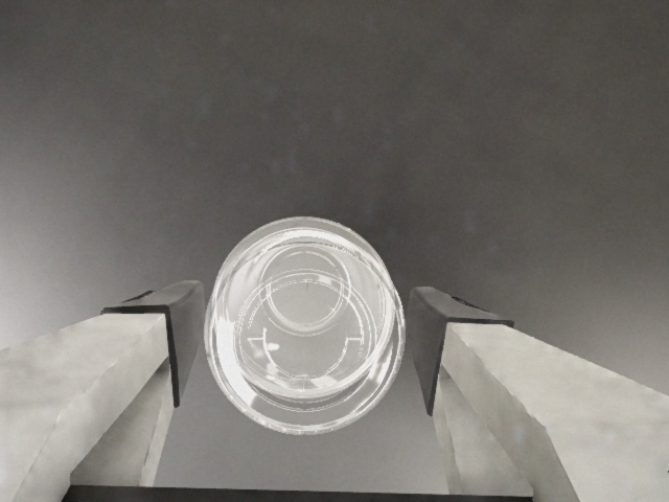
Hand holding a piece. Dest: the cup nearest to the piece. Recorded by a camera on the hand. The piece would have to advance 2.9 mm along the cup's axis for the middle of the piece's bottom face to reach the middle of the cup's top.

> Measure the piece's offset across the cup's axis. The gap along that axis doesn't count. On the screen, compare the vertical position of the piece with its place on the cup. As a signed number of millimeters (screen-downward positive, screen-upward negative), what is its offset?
+5.3 mm

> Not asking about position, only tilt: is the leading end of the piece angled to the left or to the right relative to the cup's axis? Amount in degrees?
0°
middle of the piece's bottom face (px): (305, 333)
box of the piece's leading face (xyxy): [204, 231, 405, 433]
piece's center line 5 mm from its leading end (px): (305, 337)
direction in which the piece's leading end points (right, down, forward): [-0.03, -0.07, 1.00]
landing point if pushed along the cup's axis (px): (305, 330)
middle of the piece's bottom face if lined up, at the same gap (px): (303, 311)
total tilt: 1°
